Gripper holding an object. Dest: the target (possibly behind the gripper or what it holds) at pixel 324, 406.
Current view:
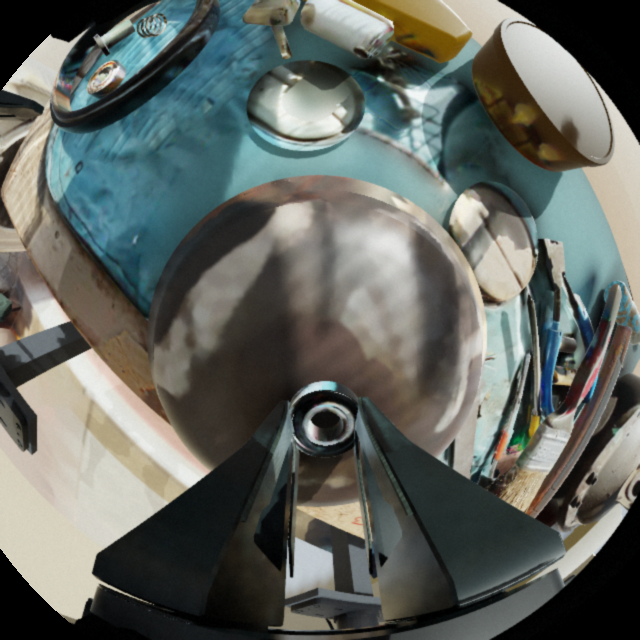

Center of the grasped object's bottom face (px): (324, 414)
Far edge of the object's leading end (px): (327, 444)
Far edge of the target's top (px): (329, 475)
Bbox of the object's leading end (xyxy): [287, 380, 361, 444]
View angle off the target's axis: 31 degrees
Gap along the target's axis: 0.0036 m
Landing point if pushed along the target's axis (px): (324, 409)
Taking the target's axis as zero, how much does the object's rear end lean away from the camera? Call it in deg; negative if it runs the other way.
-5
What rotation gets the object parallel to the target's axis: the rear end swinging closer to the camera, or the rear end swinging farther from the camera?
Farther
